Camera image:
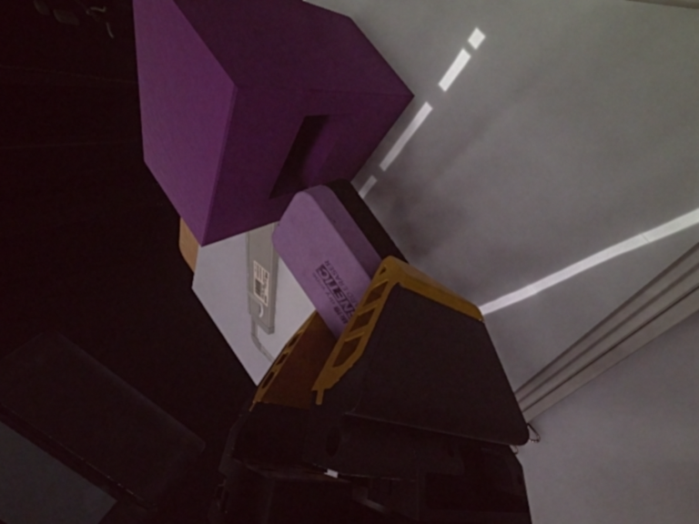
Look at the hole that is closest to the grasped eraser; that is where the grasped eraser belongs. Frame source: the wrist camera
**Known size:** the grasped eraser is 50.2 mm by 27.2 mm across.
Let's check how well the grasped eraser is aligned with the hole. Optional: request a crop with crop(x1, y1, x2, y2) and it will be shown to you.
crop(150, 60, 440, 350)
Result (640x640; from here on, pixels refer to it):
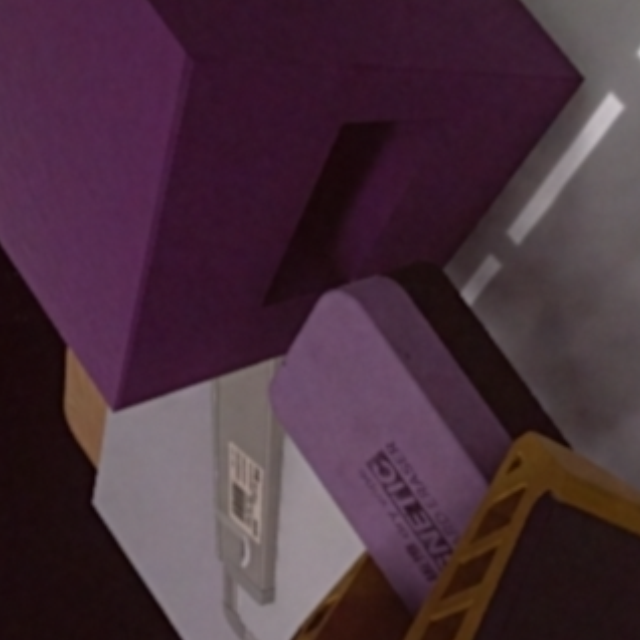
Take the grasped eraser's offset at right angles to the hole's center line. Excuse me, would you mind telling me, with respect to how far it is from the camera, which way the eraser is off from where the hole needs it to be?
Too far from the camera
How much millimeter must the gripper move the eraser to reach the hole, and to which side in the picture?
16 mm to the right
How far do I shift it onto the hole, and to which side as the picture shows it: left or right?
16 mm to the right
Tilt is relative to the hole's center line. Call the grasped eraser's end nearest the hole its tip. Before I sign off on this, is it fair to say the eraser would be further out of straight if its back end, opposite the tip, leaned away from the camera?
Yes
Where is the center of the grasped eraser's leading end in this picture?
(335, 321)
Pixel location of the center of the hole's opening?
(347, 220)
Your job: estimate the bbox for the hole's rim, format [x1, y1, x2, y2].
[260, 118, 447, 307]
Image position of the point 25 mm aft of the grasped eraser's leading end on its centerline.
(396, 407)
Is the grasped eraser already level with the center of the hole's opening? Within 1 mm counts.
no
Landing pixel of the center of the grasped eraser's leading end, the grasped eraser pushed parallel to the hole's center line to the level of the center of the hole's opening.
(305, 280)
